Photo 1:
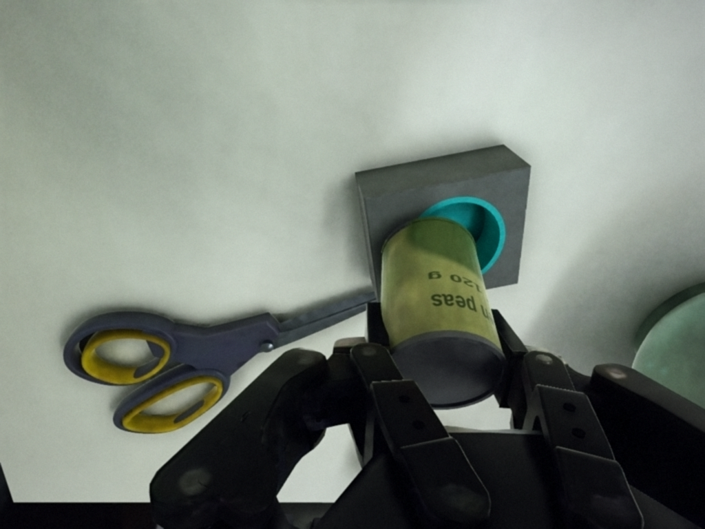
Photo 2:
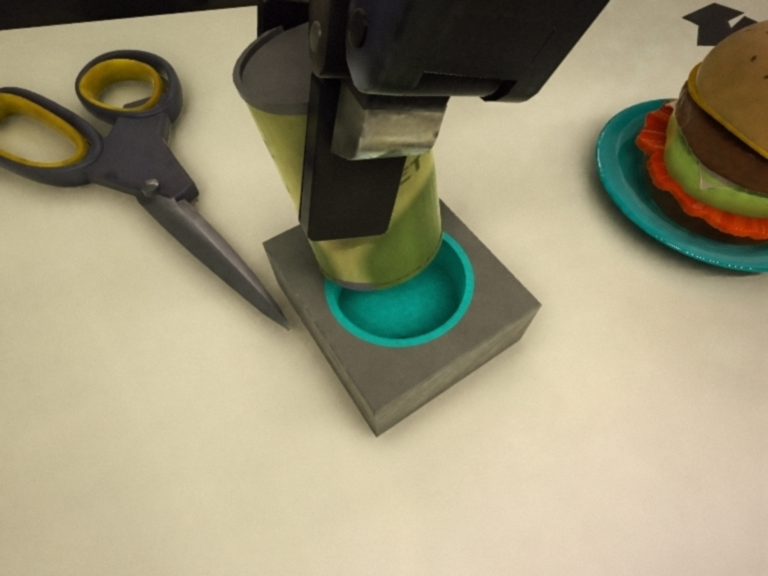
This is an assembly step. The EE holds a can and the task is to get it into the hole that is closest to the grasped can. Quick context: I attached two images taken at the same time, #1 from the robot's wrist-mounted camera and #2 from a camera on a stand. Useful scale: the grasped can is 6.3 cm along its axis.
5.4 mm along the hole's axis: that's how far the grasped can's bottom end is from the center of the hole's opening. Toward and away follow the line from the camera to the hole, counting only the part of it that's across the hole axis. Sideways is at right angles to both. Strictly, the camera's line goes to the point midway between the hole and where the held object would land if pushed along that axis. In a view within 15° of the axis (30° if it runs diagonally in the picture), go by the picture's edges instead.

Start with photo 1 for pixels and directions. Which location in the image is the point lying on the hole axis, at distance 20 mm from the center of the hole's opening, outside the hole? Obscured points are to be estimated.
(469, 271)
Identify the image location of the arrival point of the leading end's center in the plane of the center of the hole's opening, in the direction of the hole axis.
(424, 249)
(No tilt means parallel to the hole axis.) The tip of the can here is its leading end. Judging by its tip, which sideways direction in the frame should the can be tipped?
Left
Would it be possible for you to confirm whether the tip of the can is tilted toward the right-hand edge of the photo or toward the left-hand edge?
It is tilted toward the right-hand edge.
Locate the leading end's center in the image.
(428, 256)
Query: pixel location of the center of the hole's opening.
(454, 245)
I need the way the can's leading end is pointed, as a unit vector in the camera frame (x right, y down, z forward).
[0.04, -0.67, 0.74]
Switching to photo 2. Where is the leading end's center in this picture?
(378, 238)
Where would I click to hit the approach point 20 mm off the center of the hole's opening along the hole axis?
(401, 241)
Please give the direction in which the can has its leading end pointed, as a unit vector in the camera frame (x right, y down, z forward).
[0.18, 0.59, 0.79]
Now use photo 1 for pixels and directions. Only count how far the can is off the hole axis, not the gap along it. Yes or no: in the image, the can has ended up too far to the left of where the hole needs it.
Yes
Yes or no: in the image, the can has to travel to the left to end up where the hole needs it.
No
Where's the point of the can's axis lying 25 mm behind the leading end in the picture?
(433, 296)
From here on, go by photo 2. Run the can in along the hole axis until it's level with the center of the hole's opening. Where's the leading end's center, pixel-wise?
(378, 247)
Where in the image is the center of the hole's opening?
(399, 278)
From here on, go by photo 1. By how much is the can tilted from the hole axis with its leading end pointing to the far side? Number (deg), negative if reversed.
-1.1
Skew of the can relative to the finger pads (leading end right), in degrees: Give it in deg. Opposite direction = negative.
0.5
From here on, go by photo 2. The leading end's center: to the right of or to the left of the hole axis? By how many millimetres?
7.1 mm left
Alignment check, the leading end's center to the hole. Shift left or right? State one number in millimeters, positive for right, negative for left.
7.1
